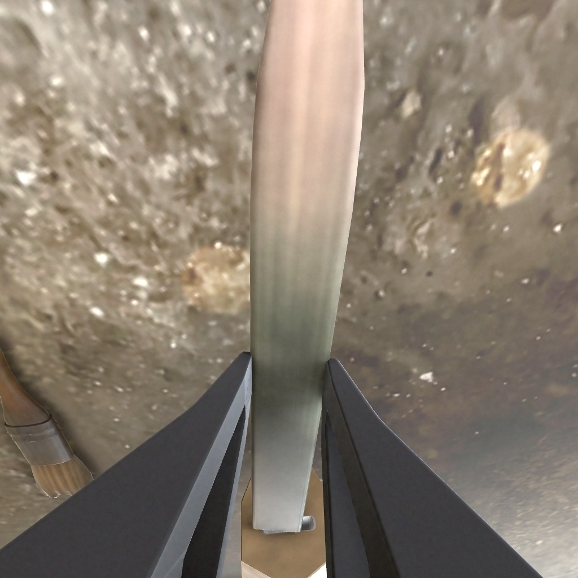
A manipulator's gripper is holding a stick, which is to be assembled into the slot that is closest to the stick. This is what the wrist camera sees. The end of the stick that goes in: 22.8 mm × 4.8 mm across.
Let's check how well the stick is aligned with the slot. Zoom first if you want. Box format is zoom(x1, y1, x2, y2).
zoom(200, 428, 350, 578)
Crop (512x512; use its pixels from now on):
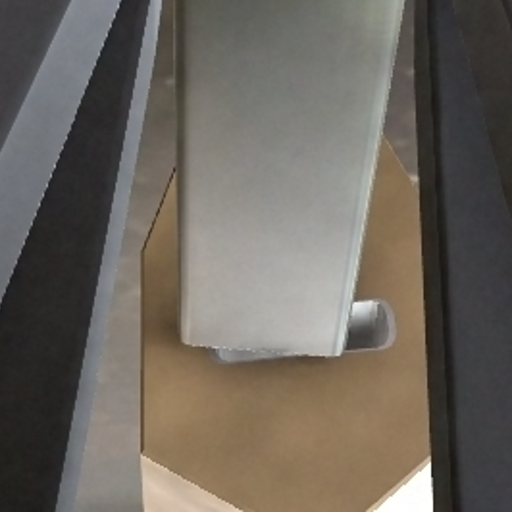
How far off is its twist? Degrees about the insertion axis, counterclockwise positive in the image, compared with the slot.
-9
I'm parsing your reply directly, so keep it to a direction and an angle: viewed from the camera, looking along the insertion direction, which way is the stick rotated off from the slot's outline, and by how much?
clockwise 9°
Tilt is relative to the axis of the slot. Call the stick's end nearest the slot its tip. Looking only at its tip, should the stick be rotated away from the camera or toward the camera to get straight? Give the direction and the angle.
Toward the camera, 4°
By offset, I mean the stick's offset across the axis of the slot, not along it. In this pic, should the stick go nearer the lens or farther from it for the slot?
Farther
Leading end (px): (262, 337)
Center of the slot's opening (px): (301, 330)
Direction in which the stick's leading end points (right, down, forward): [-0.05, 0.80, 0.60]
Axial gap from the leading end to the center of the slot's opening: 1.3 mm
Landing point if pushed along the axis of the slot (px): (261, 342)
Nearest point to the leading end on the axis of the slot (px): (302, 325)
